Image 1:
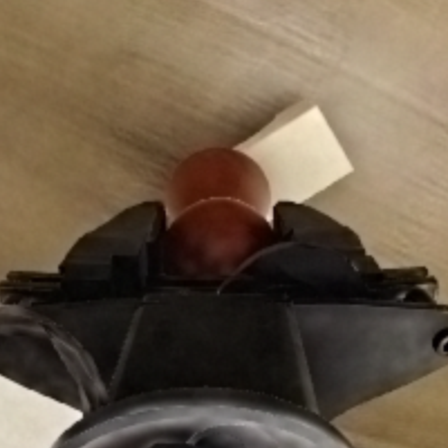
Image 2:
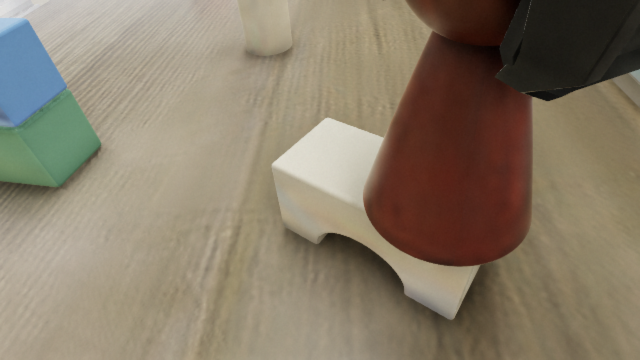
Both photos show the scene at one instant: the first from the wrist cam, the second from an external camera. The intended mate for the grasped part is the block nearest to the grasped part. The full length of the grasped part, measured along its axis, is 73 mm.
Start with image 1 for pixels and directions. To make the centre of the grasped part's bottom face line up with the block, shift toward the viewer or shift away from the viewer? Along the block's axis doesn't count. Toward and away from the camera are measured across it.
Toward

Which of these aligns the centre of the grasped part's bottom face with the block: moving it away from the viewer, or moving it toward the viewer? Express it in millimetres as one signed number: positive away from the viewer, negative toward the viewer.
-3

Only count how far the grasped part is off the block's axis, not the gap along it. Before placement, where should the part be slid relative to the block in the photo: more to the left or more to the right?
It should be slid more to the right.

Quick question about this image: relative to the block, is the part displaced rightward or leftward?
It's displaced leftward.
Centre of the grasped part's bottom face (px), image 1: (218, 198)
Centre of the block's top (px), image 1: (266, 181)
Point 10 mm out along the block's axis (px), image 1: (268, 188)
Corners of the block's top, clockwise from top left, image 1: (176, 191), (316, 104), (354, 170), (217, 252)
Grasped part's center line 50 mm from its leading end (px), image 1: (219, 246)
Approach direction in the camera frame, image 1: [0.11, -0.17, 0.98]
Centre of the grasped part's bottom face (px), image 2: (442, 201)
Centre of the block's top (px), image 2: (385, 173)
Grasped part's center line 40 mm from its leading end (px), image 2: (477, 43)
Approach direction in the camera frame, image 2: [0.06, 0.72, 0.69]
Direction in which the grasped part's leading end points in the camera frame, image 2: [0.07, 0.72, 0.69]
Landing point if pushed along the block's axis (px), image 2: (440, 210)
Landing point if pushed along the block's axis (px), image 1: (218, 195)

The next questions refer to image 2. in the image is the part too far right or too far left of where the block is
too far right

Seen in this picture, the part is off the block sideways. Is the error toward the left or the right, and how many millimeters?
Toward the right, 15 mm
